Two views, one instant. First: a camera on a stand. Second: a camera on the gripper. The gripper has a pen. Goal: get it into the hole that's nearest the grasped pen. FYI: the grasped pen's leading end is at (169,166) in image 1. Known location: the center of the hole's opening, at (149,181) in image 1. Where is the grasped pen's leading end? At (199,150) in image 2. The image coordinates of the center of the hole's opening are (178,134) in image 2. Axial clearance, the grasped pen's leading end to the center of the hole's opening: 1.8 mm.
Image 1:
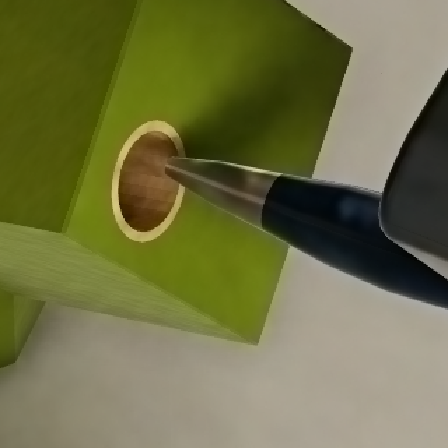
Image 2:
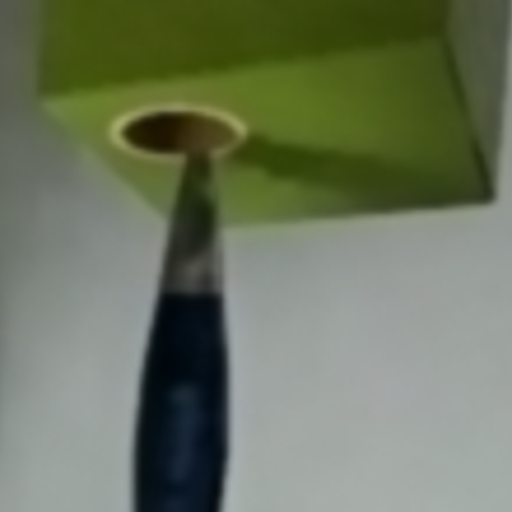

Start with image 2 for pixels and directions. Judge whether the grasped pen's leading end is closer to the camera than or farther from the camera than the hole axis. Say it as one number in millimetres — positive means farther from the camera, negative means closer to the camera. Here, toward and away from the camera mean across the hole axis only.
-0.4
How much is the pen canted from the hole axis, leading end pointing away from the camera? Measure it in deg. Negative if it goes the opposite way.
-15
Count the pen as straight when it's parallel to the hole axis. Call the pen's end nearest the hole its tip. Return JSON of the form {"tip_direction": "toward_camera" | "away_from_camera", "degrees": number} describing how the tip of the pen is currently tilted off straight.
{"tip_direction": "toward_camera", "degrees": 15}
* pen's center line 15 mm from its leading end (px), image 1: (275,202)
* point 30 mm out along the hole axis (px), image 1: (347,218)
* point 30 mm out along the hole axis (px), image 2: (160,407)
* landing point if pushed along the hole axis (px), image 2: (200,133)
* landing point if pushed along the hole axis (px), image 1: (157,163)
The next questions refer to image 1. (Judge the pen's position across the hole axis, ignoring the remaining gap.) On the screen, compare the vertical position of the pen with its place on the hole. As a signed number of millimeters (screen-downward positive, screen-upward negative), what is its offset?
-2.3 mm
